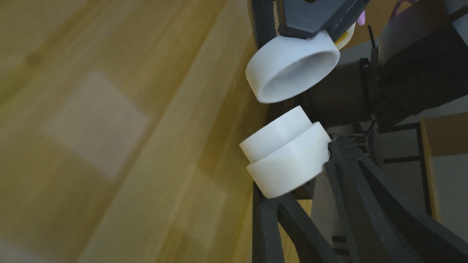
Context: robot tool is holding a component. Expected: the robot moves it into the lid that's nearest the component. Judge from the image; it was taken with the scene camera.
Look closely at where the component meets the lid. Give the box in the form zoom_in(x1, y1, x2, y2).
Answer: zoom_in(140, 0, 400, 260)
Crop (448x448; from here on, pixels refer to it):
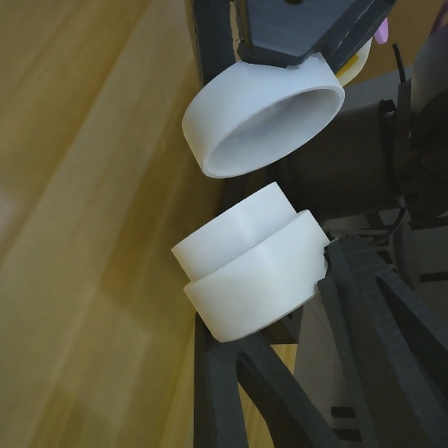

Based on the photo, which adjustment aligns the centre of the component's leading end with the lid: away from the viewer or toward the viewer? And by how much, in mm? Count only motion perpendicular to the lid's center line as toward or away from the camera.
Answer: 9.5 mm toward

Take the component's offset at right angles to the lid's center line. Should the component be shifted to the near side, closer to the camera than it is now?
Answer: Yes

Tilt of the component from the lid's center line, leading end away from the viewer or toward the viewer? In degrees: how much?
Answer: 13° toward

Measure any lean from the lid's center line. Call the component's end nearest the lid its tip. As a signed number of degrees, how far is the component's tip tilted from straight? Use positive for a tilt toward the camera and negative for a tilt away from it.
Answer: +13°

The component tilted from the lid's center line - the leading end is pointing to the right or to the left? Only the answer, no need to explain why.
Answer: Left
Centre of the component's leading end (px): (222, 216)
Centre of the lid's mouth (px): (272, 136)
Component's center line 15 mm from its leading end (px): (258, 270)
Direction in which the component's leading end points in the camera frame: [-0.54, -0.84, 0.09]
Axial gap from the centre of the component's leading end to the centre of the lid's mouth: 8.1 mm
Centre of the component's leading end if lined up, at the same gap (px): (290, 168)
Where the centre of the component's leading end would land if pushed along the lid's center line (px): (208, 186)
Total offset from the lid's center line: 20.3 mm
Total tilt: 14°
